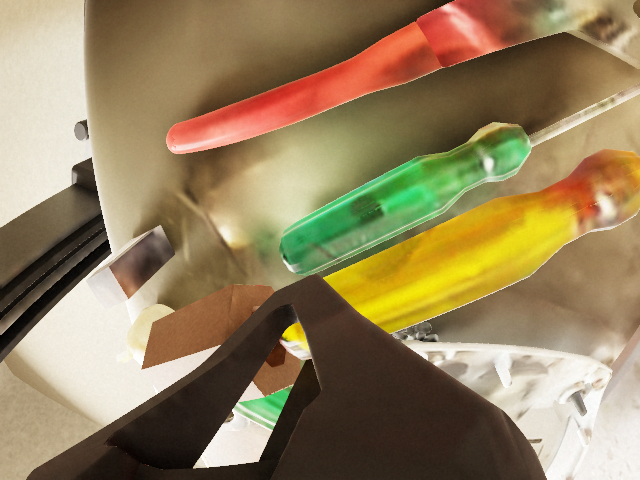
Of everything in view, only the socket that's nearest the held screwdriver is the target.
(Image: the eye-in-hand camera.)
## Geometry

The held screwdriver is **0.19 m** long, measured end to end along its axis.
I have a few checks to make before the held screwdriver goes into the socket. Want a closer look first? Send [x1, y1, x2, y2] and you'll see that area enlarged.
[140, 130, 490, 480]
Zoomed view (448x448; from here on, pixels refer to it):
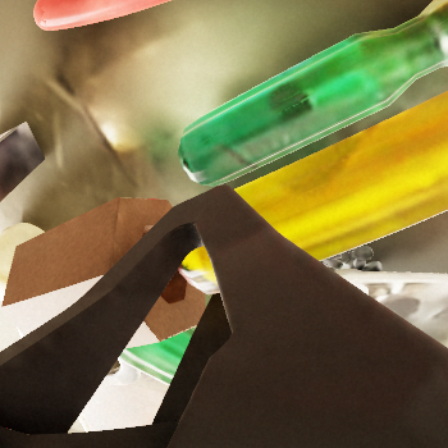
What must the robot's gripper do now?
Shift the held screwdriver 6 mm away from the camera. Then push it straight in.
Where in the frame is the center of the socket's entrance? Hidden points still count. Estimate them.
x=164, y=263
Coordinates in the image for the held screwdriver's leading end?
x=186, y=258
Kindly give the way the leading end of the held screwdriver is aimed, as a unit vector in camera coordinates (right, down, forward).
[-0.84, 0.40, 0.37]
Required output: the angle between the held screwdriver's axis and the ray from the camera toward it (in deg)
57°
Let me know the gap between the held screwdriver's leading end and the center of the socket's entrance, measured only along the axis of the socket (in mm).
11 mm
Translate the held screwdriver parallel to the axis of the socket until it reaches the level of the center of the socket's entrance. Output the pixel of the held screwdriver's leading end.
x=152, y=270
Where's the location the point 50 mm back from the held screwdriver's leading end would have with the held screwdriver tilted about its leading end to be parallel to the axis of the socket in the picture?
x=392, y=177
